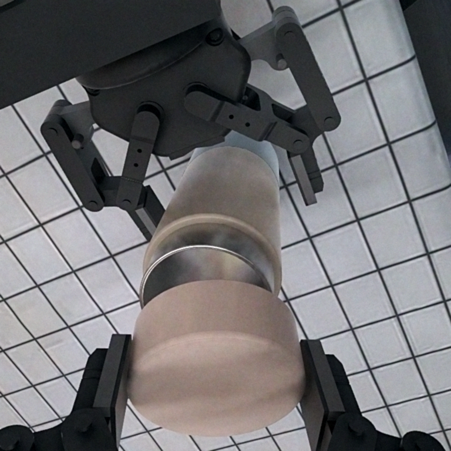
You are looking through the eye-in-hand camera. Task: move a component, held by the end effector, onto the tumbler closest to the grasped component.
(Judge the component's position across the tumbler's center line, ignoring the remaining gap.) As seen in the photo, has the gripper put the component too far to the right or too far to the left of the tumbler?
It has put it too far to the right.

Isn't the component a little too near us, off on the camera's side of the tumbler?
No

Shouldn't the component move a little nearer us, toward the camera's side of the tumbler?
Yes

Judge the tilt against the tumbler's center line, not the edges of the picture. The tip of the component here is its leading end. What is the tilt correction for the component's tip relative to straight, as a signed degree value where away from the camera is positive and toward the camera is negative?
+11°

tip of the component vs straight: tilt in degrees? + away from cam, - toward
-11°

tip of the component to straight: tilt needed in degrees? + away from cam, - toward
+11°

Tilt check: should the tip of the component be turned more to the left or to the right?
right

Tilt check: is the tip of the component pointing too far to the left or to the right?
left

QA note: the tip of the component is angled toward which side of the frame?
Left
